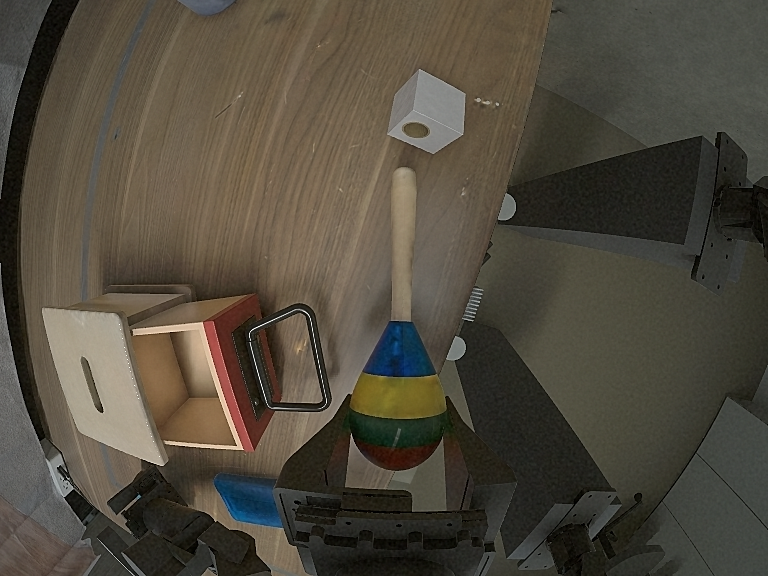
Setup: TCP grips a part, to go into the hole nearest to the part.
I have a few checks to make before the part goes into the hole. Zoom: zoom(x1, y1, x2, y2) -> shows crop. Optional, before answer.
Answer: zoom(310, 80, 510, 280)
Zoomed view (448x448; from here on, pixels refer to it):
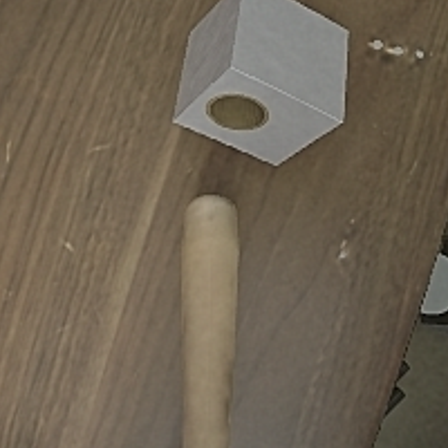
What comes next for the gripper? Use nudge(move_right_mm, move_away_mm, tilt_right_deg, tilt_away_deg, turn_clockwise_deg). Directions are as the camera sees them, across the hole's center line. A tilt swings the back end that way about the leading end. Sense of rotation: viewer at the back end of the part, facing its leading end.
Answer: nudge(3.8, -3.1, -7, 0, 0)
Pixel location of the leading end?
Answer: [211, 202]
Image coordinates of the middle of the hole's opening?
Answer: [237, 112]
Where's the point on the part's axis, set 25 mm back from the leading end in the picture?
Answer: [209, 278]
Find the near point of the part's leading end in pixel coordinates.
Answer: [212, 191]
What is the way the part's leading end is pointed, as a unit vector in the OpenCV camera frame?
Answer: [0.03, -0.99, 0.13]
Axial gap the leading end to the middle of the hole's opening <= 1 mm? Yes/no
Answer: No
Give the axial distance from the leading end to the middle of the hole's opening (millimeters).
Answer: 32.4
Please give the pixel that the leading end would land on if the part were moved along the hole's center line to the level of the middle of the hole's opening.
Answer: [224, 116]
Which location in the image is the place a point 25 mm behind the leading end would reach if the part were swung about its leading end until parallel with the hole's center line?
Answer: [199, 277]
